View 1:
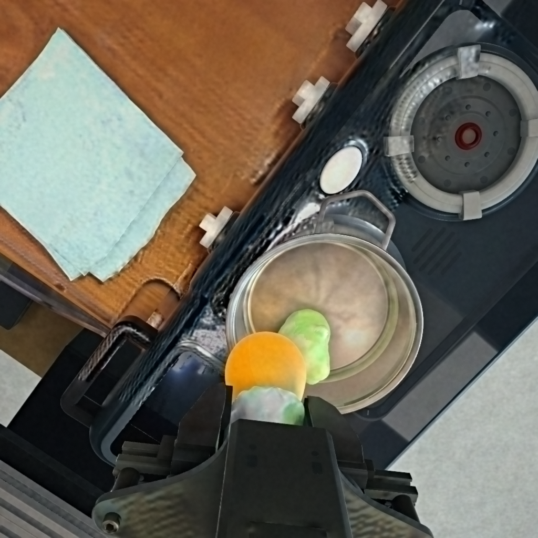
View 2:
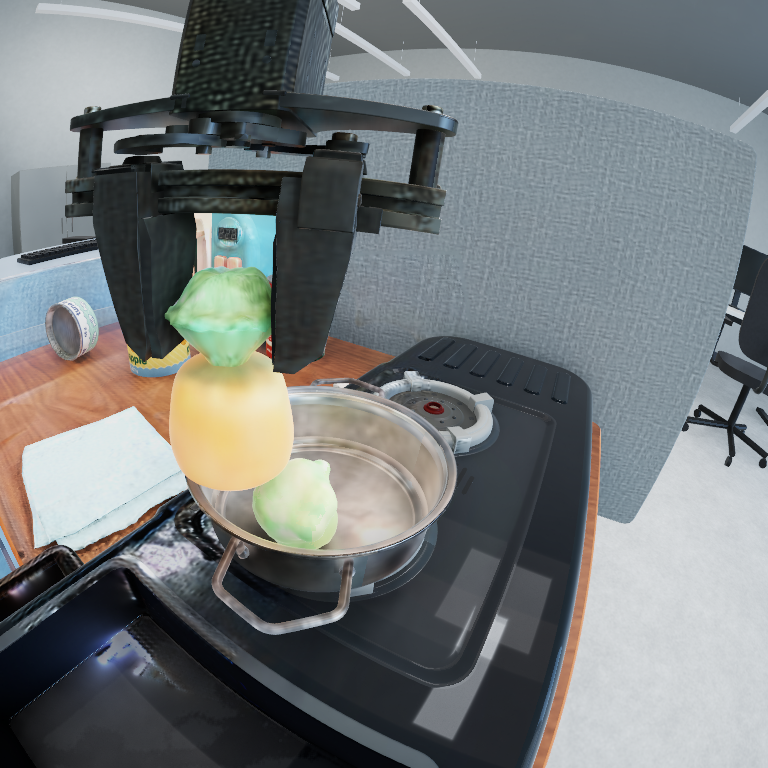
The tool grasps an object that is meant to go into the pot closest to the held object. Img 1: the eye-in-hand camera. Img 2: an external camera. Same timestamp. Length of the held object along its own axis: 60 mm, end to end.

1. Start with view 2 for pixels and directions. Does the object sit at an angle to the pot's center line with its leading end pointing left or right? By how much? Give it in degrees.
1° left
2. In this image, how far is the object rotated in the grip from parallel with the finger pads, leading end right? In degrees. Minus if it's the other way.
0
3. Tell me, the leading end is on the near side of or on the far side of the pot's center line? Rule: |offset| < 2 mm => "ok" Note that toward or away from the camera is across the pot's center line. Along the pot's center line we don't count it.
near side
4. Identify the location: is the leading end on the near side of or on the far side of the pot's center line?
near side
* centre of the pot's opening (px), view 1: [324, 330]
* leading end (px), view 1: [265, 364]
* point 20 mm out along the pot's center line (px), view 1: [328, 347]
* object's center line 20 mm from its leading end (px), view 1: [265, 385]
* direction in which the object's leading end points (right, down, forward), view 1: [-0.01, -0.29, 0.96]
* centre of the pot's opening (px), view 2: [322, 448]
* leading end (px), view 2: [233, 455]
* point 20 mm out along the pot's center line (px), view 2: [324, 400]
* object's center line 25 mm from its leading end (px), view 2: [228, 386]
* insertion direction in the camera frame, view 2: [-0.12, 0.89, 0.44]
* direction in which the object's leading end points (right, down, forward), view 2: [-0.14, 0.88, 0.45]
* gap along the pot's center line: 8 mm
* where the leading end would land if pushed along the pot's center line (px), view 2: [235, 473]
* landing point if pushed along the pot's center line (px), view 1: [265, 357]
